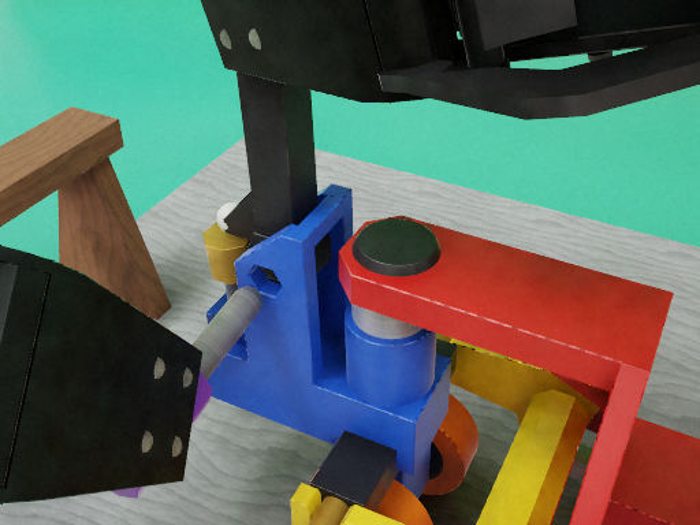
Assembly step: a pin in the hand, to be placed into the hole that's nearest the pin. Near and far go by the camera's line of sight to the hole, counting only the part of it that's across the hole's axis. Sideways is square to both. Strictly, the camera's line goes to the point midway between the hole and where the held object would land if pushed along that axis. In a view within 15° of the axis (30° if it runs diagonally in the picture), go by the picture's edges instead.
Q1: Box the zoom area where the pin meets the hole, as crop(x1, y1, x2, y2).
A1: crop(170, 250, 310, 390)
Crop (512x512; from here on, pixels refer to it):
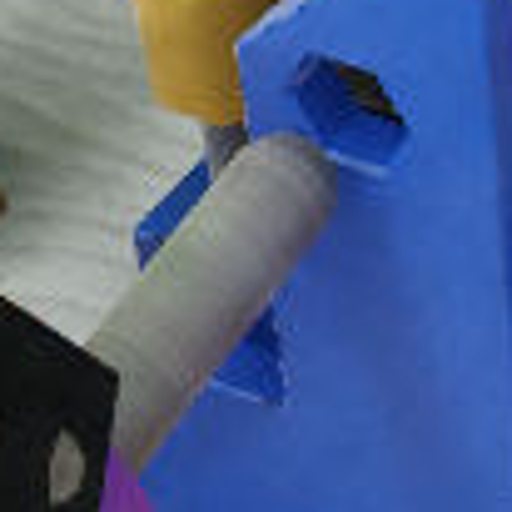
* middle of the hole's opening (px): (347, 115)
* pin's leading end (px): (302, 164)
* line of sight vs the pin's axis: 54 deg
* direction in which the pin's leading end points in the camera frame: [0.43, -0.61, 0.66]
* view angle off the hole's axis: 51 deg
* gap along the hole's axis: 1.4 mm
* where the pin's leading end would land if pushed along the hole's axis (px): (313, 152)
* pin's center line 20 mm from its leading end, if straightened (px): (135, 344)
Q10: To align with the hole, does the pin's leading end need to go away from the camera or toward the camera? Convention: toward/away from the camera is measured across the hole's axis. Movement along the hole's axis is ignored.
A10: toward
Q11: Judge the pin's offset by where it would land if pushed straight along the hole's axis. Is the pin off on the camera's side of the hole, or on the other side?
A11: the other side
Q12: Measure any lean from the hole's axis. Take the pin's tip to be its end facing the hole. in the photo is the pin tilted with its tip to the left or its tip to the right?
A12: left
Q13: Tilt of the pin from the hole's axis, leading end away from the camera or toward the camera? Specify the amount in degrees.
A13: toward, 2 deg
